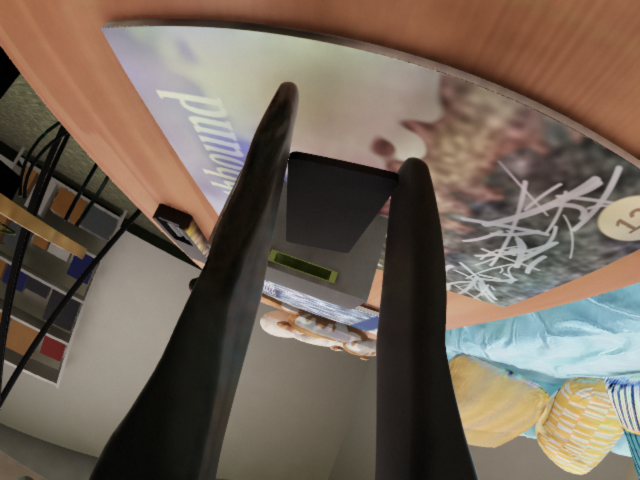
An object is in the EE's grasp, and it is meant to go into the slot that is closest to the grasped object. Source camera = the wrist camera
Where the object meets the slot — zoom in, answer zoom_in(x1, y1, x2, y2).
zoom_in(220, 130, 410, 320)
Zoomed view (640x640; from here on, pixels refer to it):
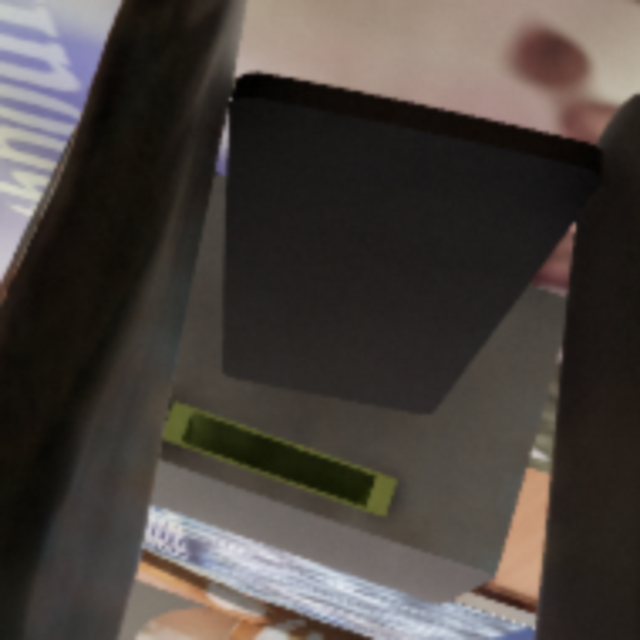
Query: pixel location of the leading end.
(329, 389)
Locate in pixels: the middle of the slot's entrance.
(278, 459)
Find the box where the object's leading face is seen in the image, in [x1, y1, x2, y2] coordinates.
[224, 362, 432, 416]
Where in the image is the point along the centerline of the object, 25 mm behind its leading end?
(352, 323)
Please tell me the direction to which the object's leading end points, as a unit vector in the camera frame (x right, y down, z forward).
[-0.10, 0.28, 0.95]
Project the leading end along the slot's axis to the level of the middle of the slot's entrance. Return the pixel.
(306, 449)
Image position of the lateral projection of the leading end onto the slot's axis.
(295, 400)
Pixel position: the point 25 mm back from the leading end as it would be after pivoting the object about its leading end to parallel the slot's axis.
(356, 317)
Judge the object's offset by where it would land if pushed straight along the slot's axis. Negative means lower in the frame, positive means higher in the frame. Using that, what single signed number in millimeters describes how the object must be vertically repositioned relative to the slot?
-1.5 mm
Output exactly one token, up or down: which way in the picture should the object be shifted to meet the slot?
down
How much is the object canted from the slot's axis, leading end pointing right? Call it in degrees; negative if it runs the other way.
1
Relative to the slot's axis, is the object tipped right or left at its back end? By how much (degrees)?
1° left
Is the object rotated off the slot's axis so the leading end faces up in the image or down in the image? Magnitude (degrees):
1° up
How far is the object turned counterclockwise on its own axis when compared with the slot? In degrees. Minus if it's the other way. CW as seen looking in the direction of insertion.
9
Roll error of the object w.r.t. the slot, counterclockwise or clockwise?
counterclockwise
